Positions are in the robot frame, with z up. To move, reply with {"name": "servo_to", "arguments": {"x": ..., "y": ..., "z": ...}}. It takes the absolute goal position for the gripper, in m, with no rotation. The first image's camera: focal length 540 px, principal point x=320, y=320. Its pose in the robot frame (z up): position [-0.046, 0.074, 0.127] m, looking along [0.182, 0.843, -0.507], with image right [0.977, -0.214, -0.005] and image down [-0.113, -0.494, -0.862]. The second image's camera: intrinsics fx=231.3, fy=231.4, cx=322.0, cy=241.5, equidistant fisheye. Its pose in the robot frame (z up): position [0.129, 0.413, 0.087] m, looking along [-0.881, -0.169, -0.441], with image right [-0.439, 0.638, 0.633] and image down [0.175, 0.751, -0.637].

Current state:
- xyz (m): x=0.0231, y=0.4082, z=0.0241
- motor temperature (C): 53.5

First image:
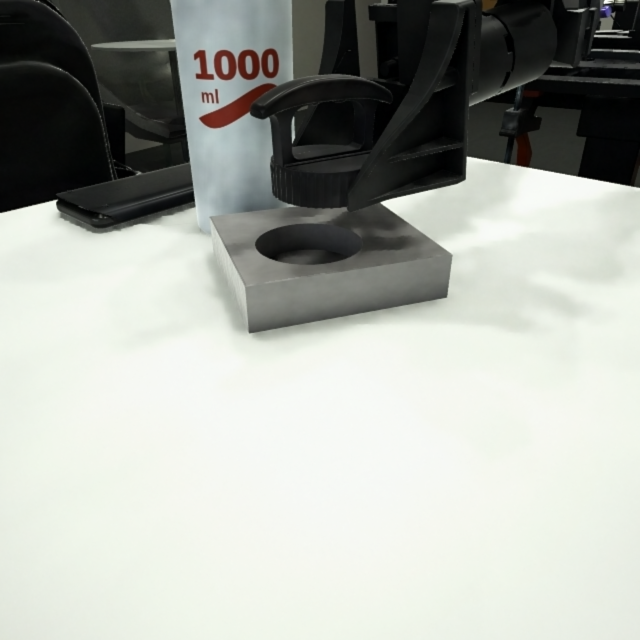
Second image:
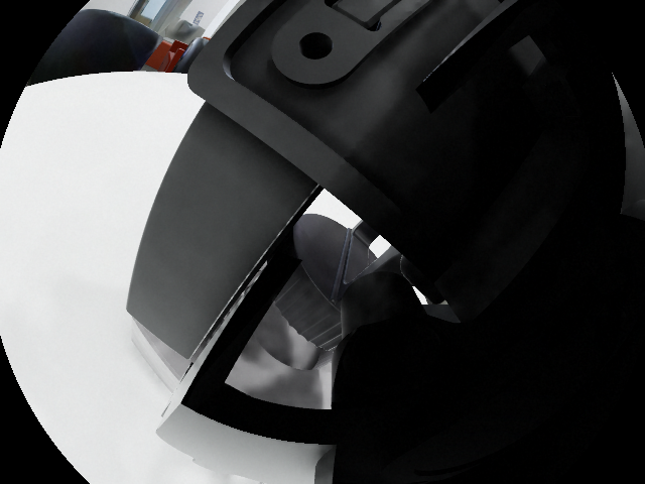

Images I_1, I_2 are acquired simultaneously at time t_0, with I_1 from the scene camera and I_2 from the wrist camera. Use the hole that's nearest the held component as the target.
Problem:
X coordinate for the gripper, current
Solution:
0.0231 m

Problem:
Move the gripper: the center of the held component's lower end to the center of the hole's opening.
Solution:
{"name": "servo_to", "arguments": {"x": 0.0124, "y": 0.4086, "z": -0.0107}}
